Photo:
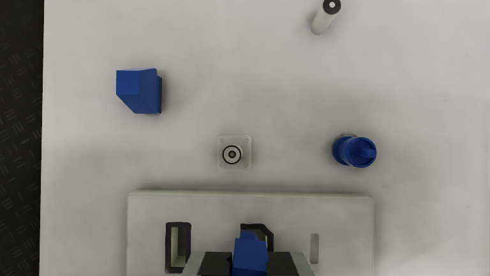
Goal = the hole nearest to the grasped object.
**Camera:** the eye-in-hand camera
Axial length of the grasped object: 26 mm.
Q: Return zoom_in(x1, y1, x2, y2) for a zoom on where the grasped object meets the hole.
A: zoom_in(190, 176, 290, 276)
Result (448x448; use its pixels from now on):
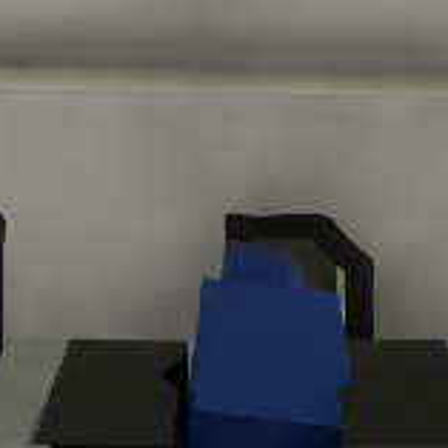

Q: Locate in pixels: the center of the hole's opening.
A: (297, 326)

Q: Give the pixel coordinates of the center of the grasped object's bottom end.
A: (255, 322)

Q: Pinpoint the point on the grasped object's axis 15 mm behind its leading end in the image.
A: (256, 437)

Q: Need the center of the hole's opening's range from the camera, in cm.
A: 11.4 cm

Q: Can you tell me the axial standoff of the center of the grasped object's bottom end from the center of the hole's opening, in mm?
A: 6.9 mm

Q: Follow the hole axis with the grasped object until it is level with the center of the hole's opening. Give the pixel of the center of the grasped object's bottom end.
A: (255, 289)

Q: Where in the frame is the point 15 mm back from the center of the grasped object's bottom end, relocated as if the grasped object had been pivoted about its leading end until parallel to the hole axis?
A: (253, 413)

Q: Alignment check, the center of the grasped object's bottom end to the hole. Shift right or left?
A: Right

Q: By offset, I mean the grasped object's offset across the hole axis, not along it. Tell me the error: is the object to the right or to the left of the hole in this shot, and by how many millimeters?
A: To the left, 4.3 millimeters

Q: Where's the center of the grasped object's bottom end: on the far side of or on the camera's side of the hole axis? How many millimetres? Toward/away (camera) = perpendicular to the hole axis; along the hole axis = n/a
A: Camera's side, 3.9 mm

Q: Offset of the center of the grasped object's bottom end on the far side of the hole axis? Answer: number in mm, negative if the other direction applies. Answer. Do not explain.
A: -3.9

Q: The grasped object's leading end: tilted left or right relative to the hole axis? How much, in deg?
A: Left, 1 degree

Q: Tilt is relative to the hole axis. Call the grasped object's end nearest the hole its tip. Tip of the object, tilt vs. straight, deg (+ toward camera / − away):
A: 8°
